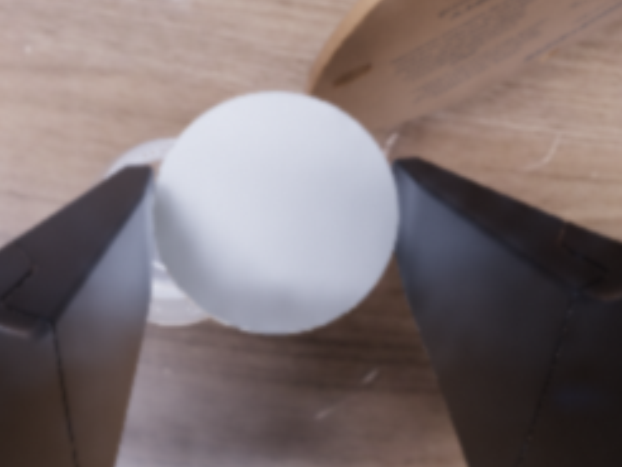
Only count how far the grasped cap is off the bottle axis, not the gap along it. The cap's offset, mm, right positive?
15.9 mm
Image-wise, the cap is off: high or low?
Low
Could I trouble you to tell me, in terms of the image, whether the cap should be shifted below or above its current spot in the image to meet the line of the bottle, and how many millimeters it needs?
Above, 6.6 mm
